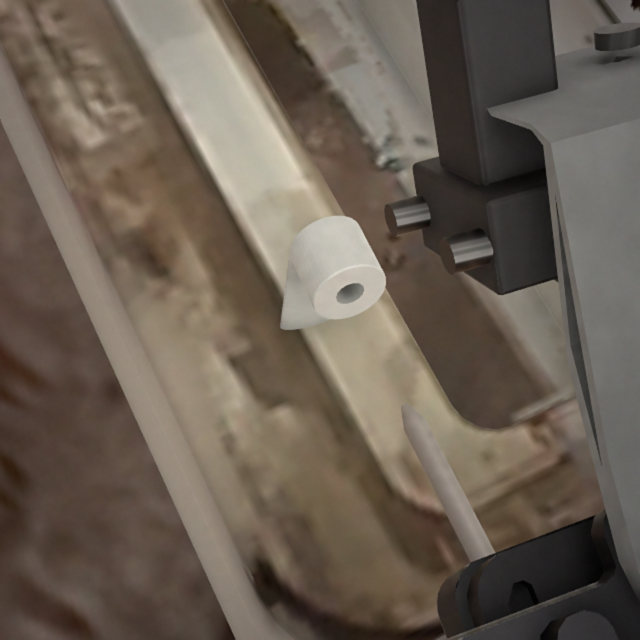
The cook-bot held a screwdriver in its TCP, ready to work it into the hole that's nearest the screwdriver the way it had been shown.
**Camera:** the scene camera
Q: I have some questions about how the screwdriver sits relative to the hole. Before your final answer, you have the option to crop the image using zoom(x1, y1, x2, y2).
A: zoom(230, 250, 560, 580)
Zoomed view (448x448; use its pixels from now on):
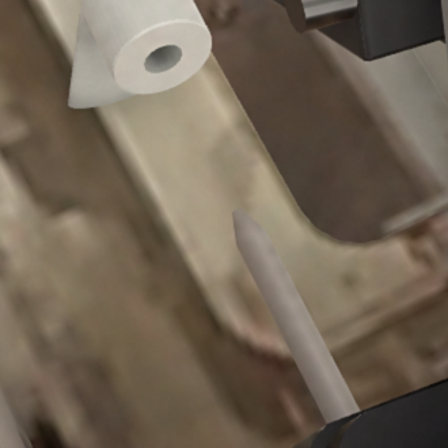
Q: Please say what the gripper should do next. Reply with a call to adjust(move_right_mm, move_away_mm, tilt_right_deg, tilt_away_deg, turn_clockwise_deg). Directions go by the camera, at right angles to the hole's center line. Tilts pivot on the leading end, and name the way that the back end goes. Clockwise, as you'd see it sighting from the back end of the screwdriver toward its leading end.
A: adjust(0.1, -3.5, -1, -1, 0)
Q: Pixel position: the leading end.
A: (236, 209)
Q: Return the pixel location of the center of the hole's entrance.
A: (163, 59)
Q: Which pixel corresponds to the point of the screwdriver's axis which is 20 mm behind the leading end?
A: (287, 309)
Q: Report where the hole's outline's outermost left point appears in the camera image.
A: (144, 68)
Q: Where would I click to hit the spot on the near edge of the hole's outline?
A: (157, 48)
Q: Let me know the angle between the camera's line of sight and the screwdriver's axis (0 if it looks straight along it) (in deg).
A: 61.9
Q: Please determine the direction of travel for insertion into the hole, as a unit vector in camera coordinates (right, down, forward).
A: [-0.34, -0.74, 0.57]
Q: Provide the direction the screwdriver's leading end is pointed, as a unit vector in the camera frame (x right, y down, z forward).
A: [-0.36, -0.75, 0.55]
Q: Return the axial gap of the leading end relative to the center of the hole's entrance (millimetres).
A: 31.4
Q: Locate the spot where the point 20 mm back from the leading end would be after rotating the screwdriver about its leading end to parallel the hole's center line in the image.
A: (285, 309)
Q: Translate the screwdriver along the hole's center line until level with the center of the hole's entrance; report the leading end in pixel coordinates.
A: (167, 69)
